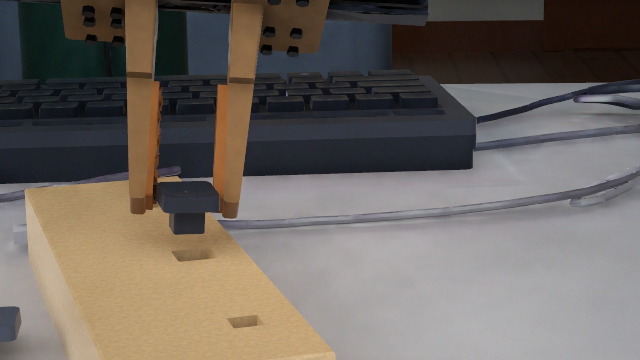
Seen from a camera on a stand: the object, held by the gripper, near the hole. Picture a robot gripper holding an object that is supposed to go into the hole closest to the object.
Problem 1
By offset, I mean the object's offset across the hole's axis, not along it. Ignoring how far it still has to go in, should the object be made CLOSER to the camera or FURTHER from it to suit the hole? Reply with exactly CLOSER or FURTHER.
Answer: FURTHER
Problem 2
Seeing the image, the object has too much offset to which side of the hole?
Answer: The left
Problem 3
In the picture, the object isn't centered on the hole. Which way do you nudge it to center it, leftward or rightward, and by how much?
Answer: Rightward, 1.8 mm
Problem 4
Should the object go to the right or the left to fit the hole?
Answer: It should go to the right.
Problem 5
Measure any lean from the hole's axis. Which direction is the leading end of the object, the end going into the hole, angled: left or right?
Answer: left
